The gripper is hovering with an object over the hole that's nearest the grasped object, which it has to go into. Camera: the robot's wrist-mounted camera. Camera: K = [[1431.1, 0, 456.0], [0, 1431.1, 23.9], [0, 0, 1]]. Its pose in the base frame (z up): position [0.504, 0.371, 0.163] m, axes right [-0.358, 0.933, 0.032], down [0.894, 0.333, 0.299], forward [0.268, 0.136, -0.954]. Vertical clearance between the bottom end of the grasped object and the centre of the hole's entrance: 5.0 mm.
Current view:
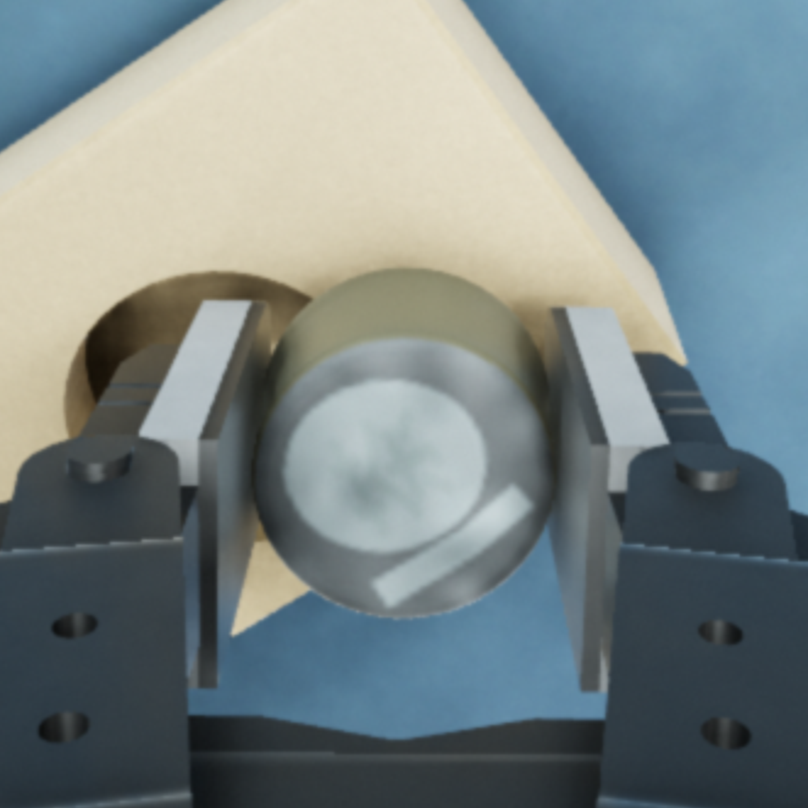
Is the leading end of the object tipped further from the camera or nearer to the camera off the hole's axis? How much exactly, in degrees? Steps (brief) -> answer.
Leading end at (406, 403)
10 mm back along its center line: (405, 445)
If it were straight, that would be at (406, 458)
The difference has a component of 12.5 px nearer to the camera
At about 8.63 px/mm, that's 12.5 / 8.63 = 1.4 mm
Its tail end leans asin(1.4 / 10) = 8° that way, so its leading end points further from the camera
So: Further, 8 degrees
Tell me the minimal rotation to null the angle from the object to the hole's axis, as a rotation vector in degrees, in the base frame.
[-3, 8, 0]
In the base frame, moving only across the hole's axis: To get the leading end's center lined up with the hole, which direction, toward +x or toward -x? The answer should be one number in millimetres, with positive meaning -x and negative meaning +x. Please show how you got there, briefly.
Move to the right ≈ -19.8 mm, along [-0.23, 0.97, 0.00]
Move further from the camera ≈ 6.4 mm, along [0.97, 0.23, 0.00]
x: -19.8 × -0.23 + 6.4 × 0.97 = 10.8 mm
So: -10.8
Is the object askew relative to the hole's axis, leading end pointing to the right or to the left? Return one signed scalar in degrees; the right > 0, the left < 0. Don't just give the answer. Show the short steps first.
Leading end at (406, 403)
10 mm back along its center line: (405, 445)
If it were straight, that would be at (406, 458)
The difference has a component of 2.2 px to the left
At about 9.92 px/mm, that's 2.2 / 9.92 = 0.2 mm
Its tail end leans asin(0.2 / 10) = 1° that way, so its leading end points to the right
So: 1
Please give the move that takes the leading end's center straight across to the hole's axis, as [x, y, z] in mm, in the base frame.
[10.9, -17.7, 0.0]
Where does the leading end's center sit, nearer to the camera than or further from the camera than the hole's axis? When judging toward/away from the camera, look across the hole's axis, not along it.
Nearer
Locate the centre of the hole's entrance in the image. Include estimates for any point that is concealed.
(222, 412)
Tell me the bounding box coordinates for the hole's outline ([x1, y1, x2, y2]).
[64, 271, 379, 545]
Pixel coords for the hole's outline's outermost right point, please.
(378, 427)
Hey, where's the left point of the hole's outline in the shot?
(63, 397)
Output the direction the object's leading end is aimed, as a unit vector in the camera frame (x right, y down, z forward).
[-0.03, -0.16, 0.99]
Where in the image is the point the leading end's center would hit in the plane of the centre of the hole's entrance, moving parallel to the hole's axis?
(406, 379)
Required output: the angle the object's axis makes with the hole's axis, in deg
8 degrees
